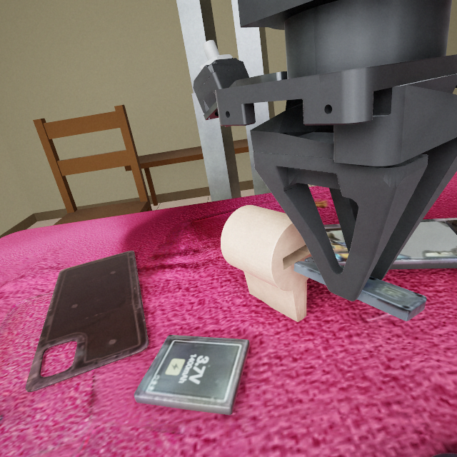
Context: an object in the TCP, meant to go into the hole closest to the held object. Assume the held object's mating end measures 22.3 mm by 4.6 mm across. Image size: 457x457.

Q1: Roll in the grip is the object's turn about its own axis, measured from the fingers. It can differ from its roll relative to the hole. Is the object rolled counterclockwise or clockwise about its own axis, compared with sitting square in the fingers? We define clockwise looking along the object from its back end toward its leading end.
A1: clockwise
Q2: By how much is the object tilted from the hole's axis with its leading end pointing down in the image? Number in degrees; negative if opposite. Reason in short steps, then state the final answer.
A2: Leading end at (302, 262)
50 mm back along its center line: (384, 294)
If it were straight, that would be at (385, 293)
The difference has a component of 1.6 px down in the image
At about 2.09 px/mm, that's 1.6 / 2.09 = 0.8 mm
Its back end leans asin(0.8 / 50) = 1° that way, so its leading end points up in the image
=> -1
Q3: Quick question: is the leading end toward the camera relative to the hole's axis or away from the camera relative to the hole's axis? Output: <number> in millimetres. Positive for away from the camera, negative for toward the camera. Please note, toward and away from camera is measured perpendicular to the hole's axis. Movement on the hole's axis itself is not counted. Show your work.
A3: Leading end at (302, 262), hole at (297, 255)
Gap along the axis ≈ 4.1 mm
Pushed straight in, it lands at (297, 260)
Its miss has a component of 1.5 px away from the camera
Scale that way ≈ 1.0 px/mm
Offset = 1.5 / 1.0 = 1.5 mm
=> 1.5
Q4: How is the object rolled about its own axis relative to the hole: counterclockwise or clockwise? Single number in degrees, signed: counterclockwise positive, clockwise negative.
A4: -13
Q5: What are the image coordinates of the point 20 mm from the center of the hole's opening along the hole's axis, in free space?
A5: (325, 265)
